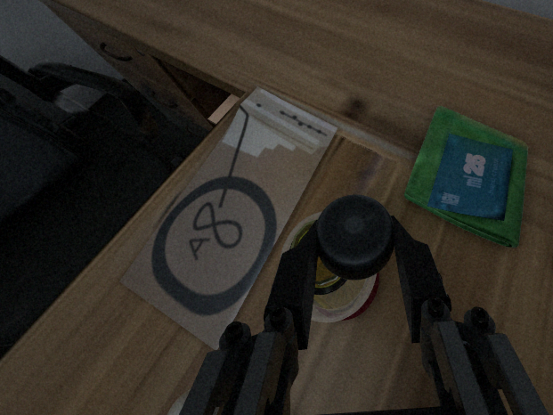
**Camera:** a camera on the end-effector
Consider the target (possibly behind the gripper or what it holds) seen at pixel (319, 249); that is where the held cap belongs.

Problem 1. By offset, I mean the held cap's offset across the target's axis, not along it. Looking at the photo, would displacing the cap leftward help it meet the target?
Yes
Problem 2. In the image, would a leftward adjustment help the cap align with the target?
Yes
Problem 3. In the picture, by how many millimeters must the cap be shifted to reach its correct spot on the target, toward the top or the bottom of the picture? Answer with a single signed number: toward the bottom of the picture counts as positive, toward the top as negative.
+2 mm
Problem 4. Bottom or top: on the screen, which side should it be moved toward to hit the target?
bottom
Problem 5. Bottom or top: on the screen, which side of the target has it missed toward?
top
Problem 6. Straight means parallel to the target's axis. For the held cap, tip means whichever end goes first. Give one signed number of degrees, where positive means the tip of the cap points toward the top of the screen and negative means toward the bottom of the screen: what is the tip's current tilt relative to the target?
-19
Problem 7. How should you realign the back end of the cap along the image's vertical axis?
Tilt it down
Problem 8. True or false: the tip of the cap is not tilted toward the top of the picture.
True
